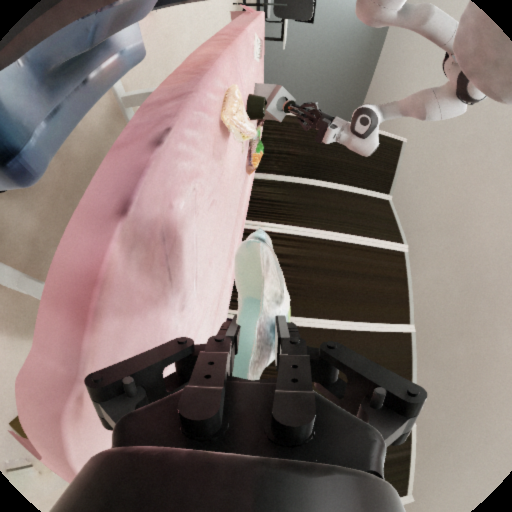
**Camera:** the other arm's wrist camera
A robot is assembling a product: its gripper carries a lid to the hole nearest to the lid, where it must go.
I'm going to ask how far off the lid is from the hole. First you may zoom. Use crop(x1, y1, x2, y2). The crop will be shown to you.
crop(240, 30, 340, 130)
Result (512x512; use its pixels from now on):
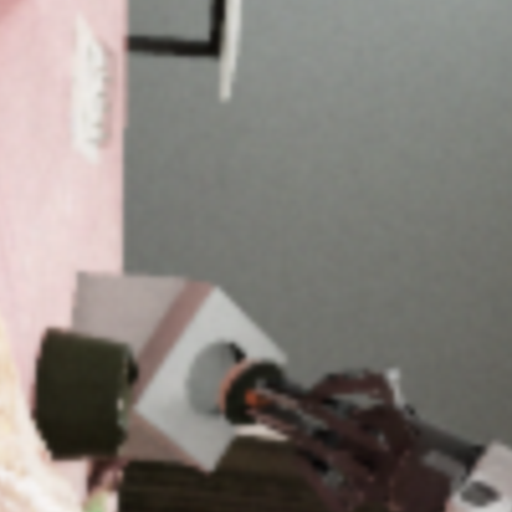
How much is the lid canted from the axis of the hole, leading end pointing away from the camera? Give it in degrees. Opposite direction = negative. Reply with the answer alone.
-5
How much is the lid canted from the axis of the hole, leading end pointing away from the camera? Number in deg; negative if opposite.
-5
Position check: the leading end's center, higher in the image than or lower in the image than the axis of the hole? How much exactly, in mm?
Unclear from this view: probably between 12 mm higher and 5 mm lower. A closer look or another angle would help.
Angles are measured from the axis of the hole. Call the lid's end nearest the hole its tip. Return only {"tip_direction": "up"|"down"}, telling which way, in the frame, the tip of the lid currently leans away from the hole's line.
{"tip_direction": "up"}
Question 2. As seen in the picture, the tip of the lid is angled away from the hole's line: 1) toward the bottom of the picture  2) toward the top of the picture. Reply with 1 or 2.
2
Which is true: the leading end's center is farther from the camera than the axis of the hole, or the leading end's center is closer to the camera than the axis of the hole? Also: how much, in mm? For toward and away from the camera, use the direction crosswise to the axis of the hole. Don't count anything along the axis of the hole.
Hard to tell from this view: probably between 12 mm closer and 11 mm farther. I'd look again from closer, or from another side.
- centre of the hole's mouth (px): (217, 379)
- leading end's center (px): (243, 386)
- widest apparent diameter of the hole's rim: 80 px
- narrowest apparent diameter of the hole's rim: 59 px
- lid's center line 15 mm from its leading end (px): (256, 394)
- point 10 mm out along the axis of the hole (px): (226, 382)
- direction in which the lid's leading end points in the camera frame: [-0.61, -0.74, 0.28]
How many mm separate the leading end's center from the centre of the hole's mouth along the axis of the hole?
Hard to tell from this far: probably 3 to 101 mm. A closer look would settle it.
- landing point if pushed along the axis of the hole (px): (218, 378)
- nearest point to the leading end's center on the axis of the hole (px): (242, 387)
